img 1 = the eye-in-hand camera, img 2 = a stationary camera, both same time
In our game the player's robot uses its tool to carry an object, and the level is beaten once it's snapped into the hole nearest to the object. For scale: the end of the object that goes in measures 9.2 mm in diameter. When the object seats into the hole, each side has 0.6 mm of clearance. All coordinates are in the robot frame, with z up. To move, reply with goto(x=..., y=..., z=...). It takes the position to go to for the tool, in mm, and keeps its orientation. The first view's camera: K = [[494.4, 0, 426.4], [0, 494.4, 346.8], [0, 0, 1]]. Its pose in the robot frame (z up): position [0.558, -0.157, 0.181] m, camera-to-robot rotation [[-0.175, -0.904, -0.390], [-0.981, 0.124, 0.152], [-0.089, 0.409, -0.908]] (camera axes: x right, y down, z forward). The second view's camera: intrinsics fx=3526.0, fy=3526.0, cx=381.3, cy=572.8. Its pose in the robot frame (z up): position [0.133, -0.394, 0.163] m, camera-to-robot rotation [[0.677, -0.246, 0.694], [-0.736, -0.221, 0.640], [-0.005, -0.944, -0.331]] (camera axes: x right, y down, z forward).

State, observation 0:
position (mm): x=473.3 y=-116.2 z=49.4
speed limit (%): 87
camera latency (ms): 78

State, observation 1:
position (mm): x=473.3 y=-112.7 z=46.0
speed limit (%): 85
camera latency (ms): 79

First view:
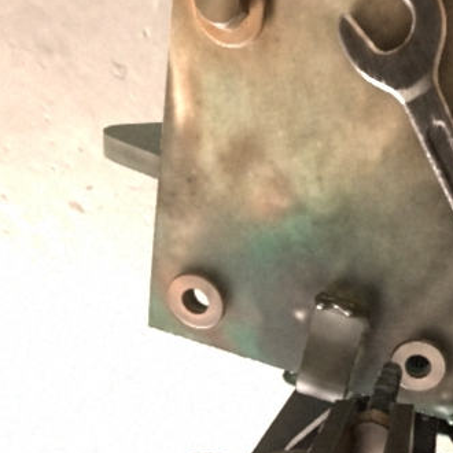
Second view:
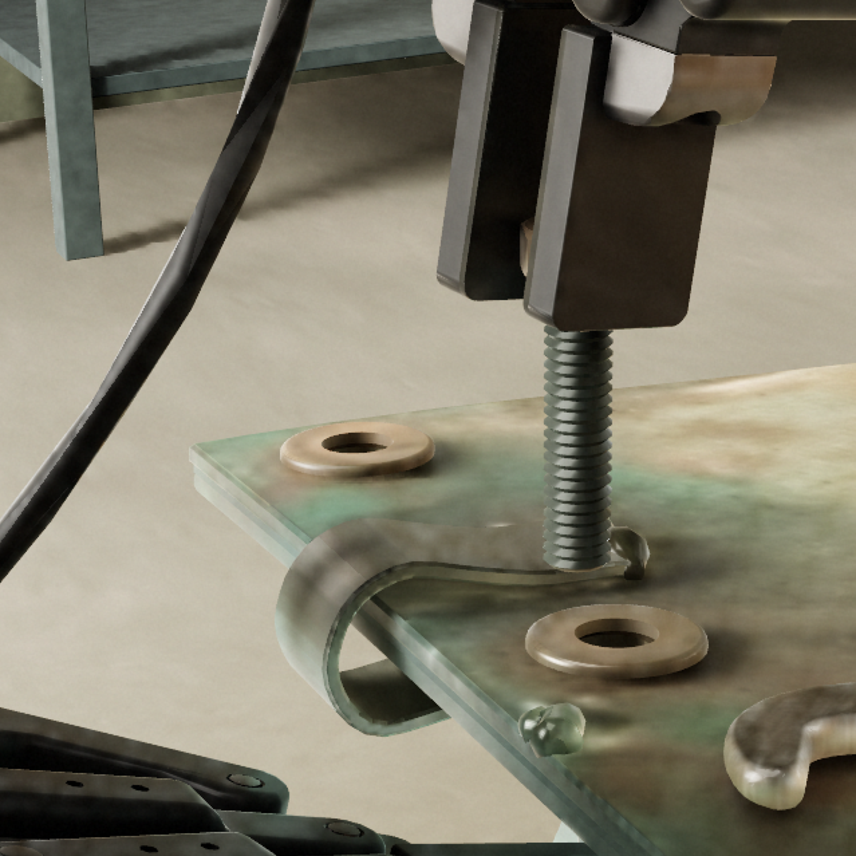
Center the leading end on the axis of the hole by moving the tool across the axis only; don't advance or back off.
goto(x=470.4, y=-122.0, z=46.0)

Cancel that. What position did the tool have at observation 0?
x=473.3 y=-116.2 z=49.4

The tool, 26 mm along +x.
goto(x=499.3, y=-112.7, z=46.0)
